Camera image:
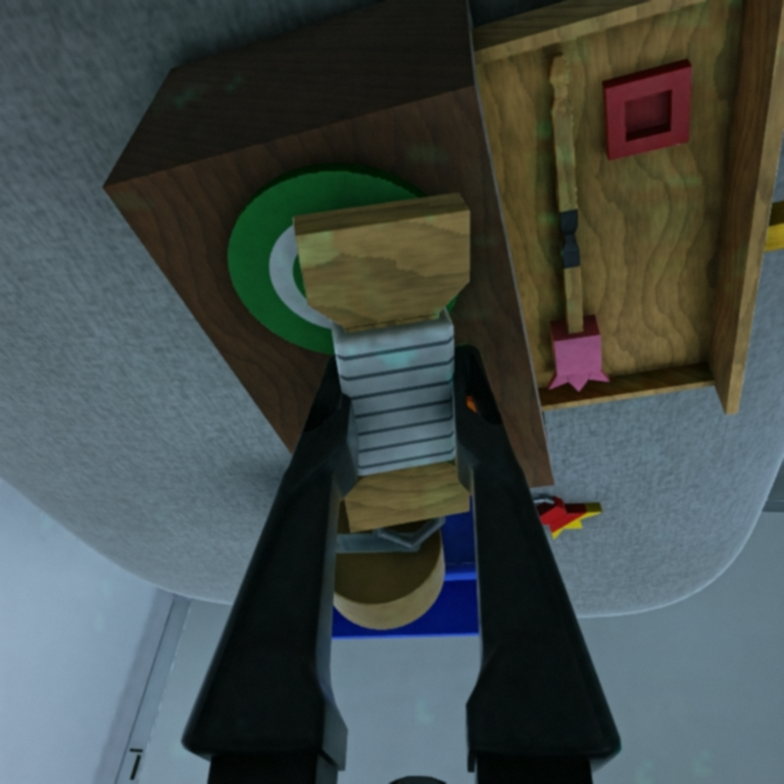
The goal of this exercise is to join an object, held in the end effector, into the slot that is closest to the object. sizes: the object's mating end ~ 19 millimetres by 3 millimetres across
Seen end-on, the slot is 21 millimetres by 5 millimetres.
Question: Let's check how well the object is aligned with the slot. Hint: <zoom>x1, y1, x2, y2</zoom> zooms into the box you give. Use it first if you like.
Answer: <zoom>300, 340, 580, 620</zoom>
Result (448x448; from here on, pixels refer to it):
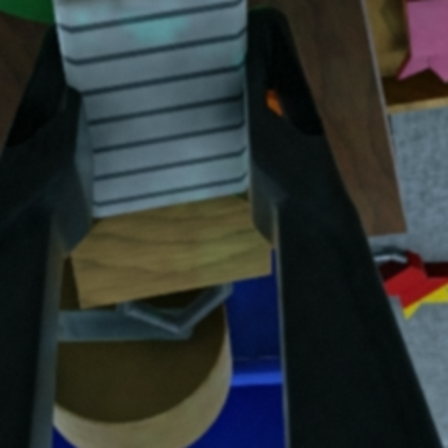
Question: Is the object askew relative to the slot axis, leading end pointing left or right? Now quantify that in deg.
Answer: 4° left
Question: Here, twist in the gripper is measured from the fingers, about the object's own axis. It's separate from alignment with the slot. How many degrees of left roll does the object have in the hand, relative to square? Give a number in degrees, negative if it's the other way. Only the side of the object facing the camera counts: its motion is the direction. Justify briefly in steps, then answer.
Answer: Across its leading end, its midline runs from [165, 334] to [190, 330]
Square in the fingers, that would run from [165, 332] to [190, 332]
So it's rolled about 11° right
=> -11
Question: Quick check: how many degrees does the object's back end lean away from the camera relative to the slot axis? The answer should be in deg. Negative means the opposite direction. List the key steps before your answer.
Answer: If it were straight, the object would be seen about 27° from end-on
It's seen about 36° from end-on
Its back end leans 36 - 27 = 9° away from the camera, so its leading end points towards the camera
=> 9
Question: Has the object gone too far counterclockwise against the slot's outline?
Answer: Yes
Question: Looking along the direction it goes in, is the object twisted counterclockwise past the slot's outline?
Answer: Yes.
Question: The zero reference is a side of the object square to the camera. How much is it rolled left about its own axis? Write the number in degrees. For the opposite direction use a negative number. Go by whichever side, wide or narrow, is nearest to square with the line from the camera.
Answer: -6
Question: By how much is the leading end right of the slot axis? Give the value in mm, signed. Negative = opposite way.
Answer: 8.6
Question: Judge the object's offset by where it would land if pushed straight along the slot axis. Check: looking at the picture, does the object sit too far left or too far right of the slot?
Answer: Too far right
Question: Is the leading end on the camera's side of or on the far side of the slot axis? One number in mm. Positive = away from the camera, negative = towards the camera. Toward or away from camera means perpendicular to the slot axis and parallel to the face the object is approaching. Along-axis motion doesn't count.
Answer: -4.6
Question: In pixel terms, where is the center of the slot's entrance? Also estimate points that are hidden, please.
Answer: [123, 324]
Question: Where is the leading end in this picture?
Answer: [178, 332]
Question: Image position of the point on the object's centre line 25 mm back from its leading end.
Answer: [168, 232]
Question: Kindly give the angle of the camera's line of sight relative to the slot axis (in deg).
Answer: 28
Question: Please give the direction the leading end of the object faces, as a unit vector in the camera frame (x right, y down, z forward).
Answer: [0.08, 0.76, 0.65]
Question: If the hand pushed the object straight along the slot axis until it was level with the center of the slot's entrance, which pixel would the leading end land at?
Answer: [178, 336]
